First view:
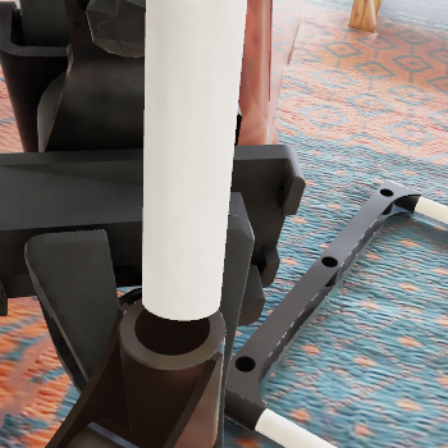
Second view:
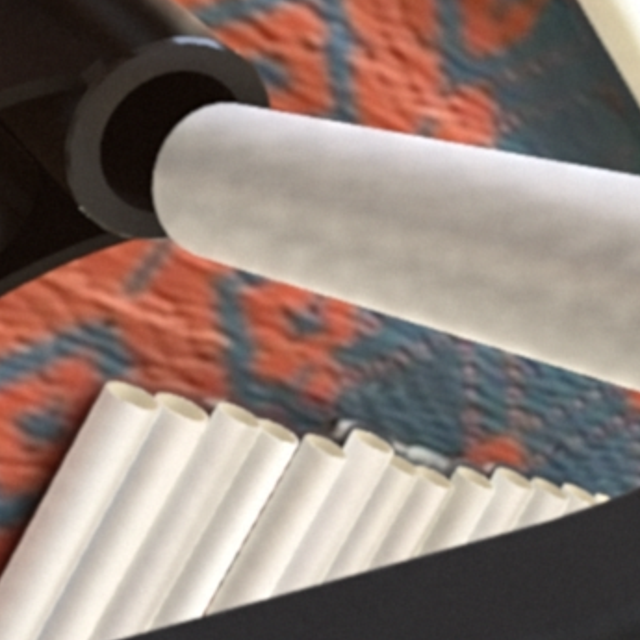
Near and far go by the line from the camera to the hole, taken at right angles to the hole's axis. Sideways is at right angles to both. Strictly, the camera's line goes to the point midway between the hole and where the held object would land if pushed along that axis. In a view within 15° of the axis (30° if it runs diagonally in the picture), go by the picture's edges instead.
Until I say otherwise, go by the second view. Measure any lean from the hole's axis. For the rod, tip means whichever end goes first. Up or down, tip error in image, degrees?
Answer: Down 15.0°
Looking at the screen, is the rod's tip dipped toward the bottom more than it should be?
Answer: Yes
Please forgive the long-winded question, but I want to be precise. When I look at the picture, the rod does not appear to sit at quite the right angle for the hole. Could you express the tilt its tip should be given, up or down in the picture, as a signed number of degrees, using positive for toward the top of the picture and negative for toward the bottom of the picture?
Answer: +15.0°
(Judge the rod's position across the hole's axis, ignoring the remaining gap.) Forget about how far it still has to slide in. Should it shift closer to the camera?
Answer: Yes
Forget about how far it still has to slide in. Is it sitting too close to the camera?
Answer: No
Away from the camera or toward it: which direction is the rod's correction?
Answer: Toward the camera.
